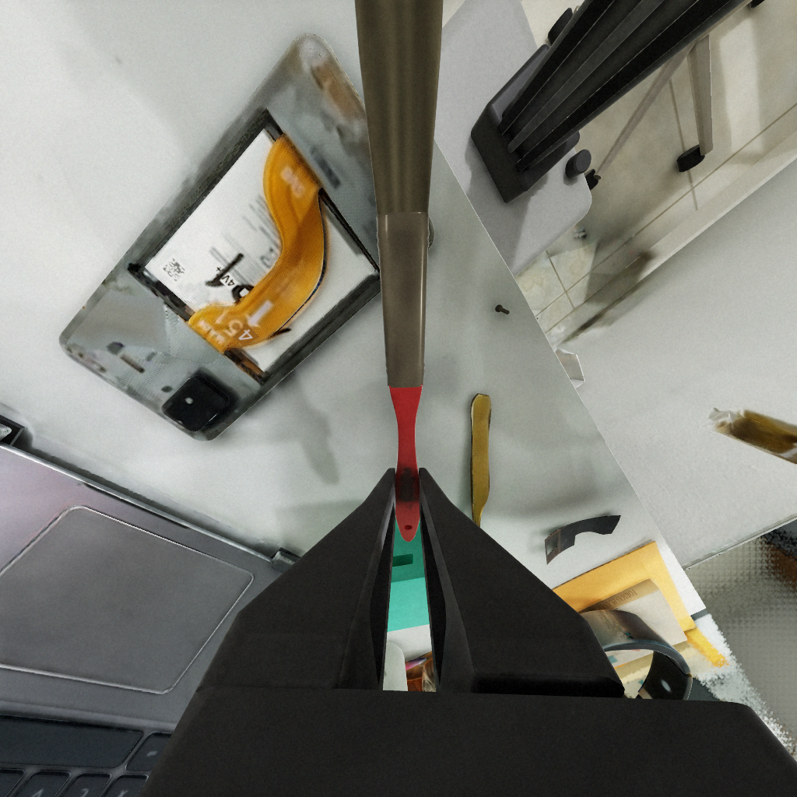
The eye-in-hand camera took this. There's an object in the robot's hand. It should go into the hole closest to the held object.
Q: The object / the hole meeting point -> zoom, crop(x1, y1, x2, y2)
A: crop(330, 470, 450, 590)
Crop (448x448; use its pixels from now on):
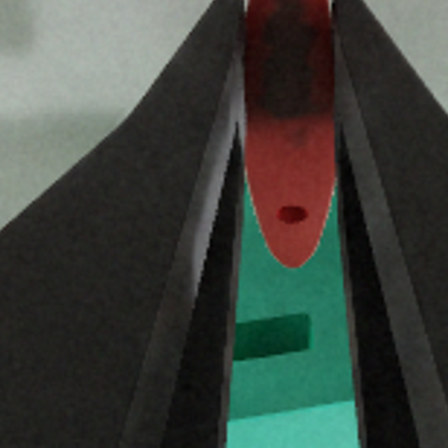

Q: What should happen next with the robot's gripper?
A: Tilt the object's tail end 8 degrees away from the camera, pivoting on its leading end. Turn it 8 degrees counterclockwise, as seen from its tail end. Shift the object 3.6 mm left and 1.7 mm toward the camera. Then guide it straight in.

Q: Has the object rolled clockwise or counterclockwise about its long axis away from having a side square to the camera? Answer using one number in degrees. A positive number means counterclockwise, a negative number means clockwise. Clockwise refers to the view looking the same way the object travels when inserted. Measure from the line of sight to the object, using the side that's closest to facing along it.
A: 1

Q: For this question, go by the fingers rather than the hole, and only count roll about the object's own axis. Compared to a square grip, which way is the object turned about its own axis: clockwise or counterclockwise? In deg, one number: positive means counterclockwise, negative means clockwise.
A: 2

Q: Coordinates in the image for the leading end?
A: [292, 253]

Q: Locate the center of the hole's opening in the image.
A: [270, 336]

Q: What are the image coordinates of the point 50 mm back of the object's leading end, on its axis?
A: [287, 22]

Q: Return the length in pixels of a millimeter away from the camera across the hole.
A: 6.8

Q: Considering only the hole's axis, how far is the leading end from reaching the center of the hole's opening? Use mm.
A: 16.5 mm

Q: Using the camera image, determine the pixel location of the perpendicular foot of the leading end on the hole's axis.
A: [268, 264]
